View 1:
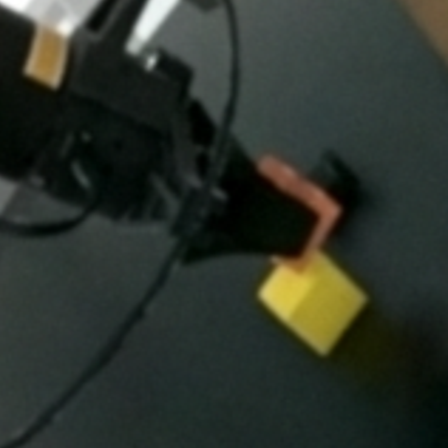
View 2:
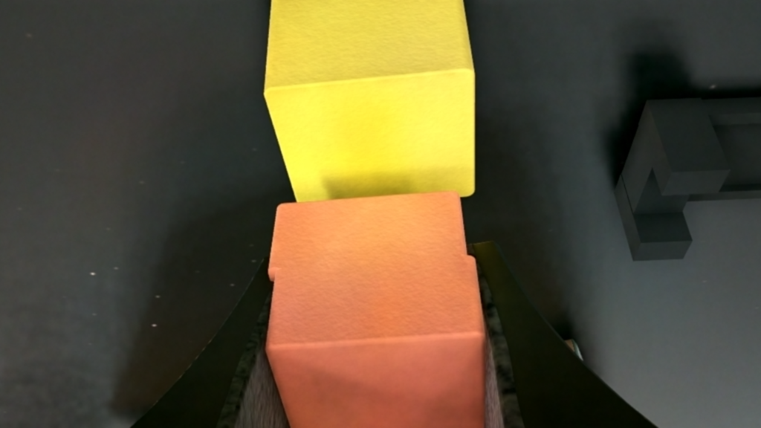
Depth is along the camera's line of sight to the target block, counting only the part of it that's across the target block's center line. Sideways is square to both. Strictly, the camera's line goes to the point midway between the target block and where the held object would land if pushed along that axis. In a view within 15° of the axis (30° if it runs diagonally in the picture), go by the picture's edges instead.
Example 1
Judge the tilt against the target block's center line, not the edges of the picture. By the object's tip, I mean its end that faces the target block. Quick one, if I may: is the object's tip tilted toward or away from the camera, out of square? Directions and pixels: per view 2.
Away
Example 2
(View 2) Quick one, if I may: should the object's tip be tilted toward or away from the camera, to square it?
Toward
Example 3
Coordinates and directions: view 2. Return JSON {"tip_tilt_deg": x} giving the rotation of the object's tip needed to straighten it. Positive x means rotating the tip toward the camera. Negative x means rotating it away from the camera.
{"tip_tilt_deg": 11}
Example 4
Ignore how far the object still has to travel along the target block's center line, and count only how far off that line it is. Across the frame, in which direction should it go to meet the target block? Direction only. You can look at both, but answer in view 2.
right
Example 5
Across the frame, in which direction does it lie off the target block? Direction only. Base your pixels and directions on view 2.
left
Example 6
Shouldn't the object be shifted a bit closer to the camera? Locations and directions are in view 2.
Yes
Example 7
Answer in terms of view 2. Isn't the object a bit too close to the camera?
No
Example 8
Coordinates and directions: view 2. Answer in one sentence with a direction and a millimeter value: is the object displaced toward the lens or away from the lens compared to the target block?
It is displaced 20.1 mm away from the lens.
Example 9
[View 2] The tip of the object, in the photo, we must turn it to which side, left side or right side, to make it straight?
left
